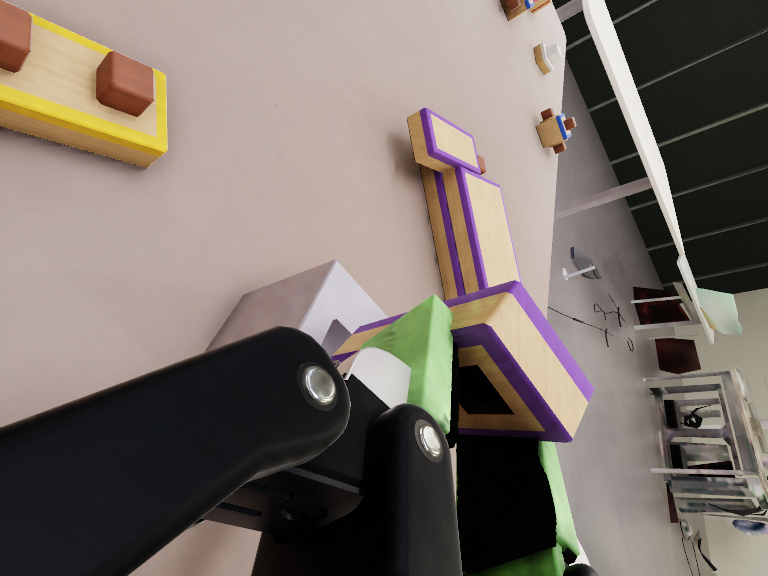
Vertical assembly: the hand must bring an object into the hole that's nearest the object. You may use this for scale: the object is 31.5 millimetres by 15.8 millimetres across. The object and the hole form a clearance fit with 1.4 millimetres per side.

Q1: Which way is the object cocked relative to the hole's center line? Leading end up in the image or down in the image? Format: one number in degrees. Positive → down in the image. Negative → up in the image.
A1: -1

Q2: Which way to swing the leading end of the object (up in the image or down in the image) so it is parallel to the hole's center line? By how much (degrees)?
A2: 1 degree down

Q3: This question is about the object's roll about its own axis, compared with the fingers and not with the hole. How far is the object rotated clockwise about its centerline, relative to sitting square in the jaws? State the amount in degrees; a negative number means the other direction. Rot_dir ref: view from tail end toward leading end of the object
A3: +8

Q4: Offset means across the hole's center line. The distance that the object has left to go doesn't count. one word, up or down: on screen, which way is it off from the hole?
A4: down

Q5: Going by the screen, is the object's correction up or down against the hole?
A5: The correction is up on the screen.

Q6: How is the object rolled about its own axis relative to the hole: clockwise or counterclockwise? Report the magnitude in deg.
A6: 13 degrees clockwise

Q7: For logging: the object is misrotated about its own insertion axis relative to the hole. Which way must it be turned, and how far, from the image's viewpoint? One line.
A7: counterclockwise 13 degrees

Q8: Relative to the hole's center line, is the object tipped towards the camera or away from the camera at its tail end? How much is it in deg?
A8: 16 degrees towards

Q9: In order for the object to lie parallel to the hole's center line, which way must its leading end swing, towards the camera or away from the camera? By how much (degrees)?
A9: 16 degrees towards

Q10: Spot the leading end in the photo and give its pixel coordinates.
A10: [375, 378]

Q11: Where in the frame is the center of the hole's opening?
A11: [357, 371]

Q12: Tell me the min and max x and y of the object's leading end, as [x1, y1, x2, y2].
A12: [327, 324, 418, 434]

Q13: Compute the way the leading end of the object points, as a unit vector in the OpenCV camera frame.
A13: [-0.56, 0.22, 0.80]

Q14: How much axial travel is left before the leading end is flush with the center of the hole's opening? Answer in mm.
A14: 7.5 mm

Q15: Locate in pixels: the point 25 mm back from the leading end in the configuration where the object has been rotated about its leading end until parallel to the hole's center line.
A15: [442, 369]

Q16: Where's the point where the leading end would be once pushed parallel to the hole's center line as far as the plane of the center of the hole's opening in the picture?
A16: [357, 381]
